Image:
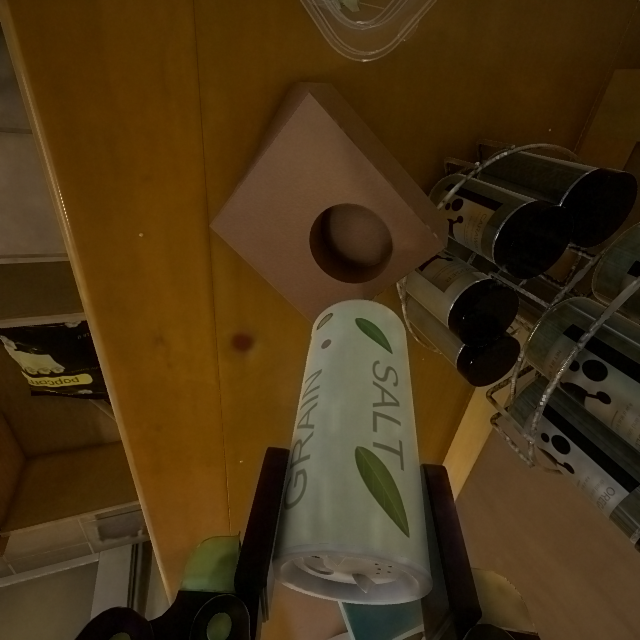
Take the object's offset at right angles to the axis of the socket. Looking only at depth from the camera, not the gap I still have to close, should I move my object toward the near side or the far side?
Toward the near side.
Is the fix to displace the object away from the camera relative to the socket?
No
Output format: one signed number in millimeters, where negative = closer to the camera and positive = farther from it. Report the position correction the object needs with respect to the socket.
-18
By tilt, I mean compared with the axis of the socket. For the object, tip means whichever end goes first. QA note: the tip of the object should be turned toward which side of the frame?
Right
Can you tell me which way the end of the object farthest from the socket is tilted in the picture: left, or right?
Right
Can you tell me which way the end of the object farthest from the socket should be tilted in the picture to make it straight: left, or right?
Left
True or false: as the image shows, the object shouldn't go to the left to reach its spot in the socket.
False
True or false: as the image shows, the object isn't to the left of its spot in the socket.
True
